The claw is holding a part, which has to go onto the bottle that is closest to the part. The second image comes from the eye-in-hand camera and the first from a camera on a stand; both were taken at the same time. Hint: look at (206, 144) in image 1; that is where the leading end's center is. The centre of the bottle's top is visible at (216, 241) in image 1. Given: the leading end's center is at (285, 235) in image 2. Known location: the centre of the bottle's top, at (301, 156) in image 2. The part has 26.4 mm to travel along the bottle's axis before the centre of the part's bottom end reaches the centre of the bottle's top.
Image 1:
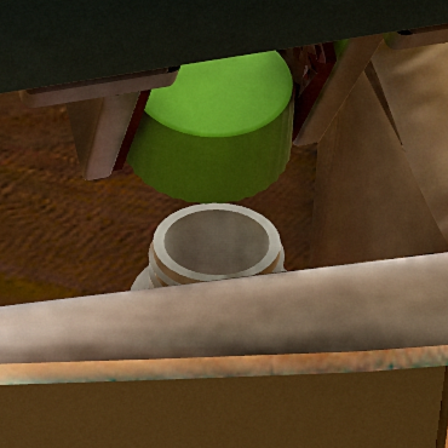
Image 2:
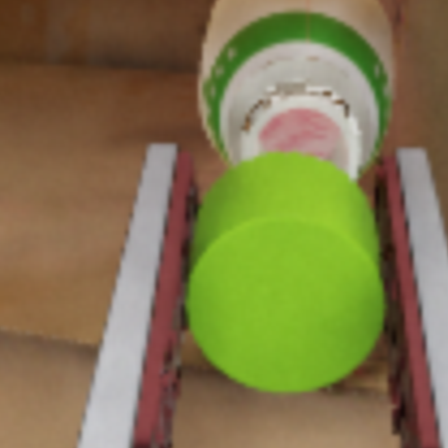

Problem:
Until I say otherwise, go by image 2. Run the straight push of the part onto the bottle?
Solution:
No. Swing the part's rear end 8° toward the camera, pivoting on its leading end. Shift the part 0.35 cm right and 0.31 cm toward the camera. Then guide it straight on.
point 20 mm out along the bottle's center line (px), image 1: (218, 158)
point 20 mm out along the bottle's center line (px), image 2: (303, 200)
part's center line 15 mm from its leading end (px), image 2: (285, 301)
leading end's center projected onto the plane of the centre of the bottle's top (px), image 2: (285, 171)
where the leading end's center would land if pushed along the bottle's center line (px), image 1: (204, 254)
